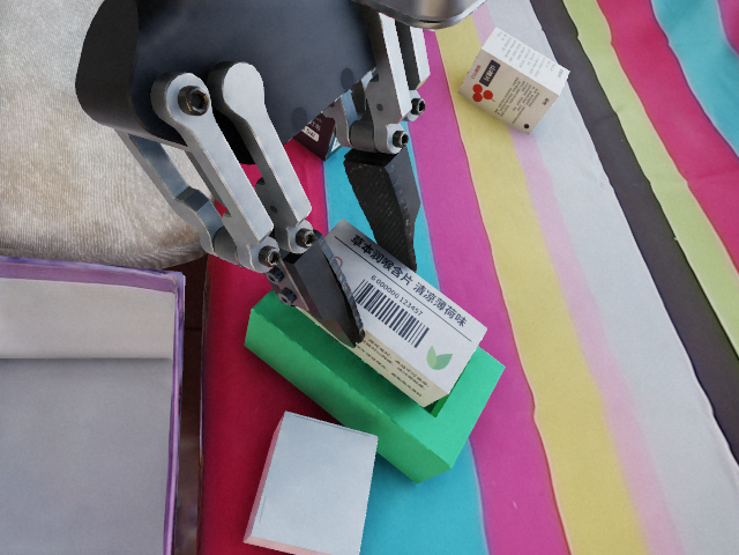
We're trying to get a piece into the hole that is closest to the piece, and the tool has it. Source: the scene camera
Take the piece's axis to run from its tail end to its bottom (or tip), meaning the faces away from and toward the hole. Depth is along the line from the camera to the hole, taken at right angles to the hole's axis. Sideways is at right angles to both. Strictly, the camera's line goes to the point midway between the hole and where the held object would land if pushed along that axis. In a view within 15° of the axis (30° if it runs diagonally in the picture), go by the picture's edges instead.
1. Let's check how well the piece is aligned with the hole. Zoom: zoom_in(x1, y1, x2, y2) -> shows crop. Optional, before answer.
zoom_in(180, 195, 540, 555)
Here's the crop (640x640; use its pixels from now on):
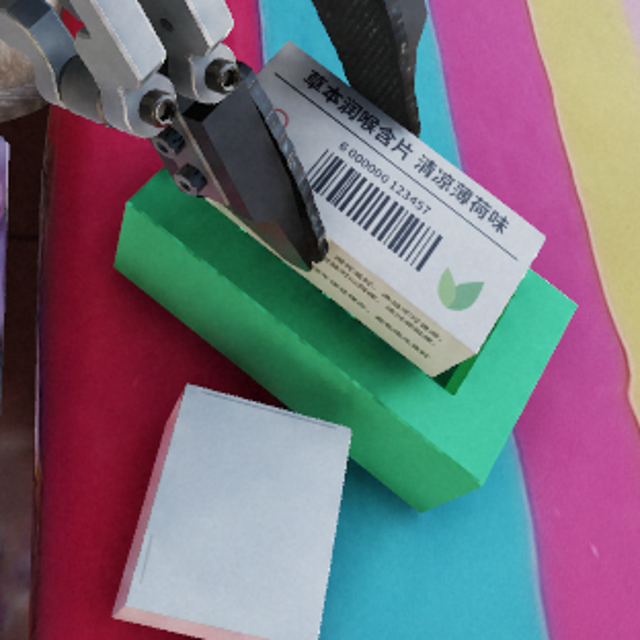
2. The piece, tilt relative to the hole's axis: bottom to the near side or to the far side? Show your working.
Bottom at (345, 229)
20 mm back along its center line: (369, 198)
If it were straight, that would be at (371, 191)
The difference has a component of 7.3 px to the near side
At about 3.73 px/mm, that's 7.3 / 3.73 = 2.0 mm
Its tail end leans asin(2.0 / 20) = 6° that way, so its bottom points to the far side
Answer: Far side
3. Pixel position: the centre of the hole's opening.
(366, 249)
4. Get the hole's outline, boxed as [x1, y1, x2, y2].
[207, 117, 516, 397]
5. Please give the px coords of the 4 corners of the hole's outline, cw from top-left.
(289, 117), (516, 292), (454, 397), (207, 203)
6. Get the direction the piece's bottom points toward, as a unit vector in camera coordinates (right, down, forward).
[-0.25, 0.43, 0.87]
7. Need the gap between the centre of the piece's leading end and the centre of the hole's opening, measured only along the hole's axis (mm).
6.5
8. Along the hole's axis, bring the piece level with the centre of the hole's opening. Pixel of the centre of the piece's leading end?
(337, 240)
